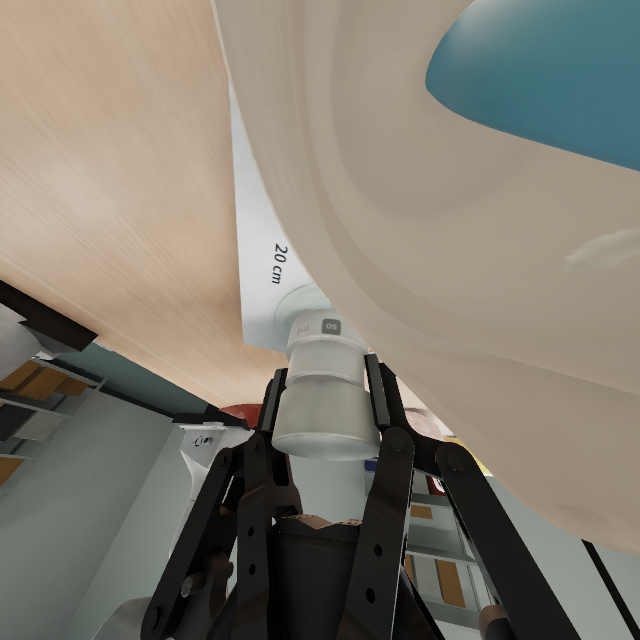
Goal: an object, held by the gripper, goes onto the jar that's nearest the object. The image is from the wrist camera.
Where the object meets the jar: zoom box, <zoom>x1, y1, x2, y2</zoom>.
<zoom>250, 330, 410, 490</zoom>
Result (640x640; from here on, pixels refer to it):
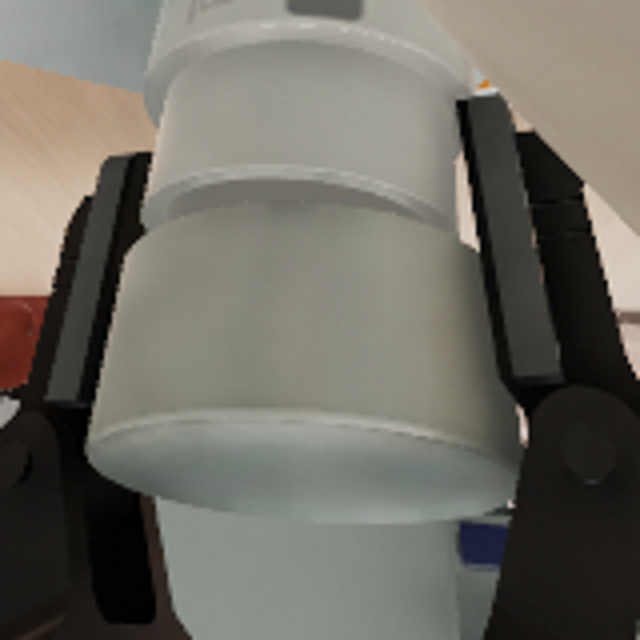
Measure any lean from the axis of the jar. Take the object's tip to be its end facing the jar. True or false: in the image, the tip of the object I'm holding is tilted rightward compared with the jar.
False
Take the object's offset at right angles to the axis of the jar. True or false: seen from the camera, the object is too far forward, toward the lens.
False
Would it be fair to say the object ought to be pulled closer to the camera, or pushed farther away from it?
pulled
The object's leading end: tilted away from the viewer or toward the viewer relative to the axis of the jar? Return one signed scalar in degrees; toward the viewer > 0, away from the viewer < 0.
-4
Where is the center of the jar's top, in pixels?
(298, 240)
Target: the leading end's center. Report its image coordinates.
(309, 291)
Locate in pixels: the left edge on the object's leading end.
(125, 278)
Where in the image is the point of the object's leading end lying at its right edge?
(496, 303)
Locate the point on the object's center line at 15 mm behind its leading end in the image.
(305, 408)
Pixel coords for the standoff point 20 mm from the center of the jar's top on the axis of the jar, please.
(285, 402)
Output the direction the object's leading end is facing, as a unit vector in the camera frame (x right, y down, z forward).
[0.06, -0.71, 0.71]
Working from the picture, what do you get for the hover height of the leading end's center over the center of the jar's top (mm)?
4.1
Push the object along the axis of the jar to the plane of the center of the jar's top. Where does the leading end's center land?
(311, 261)
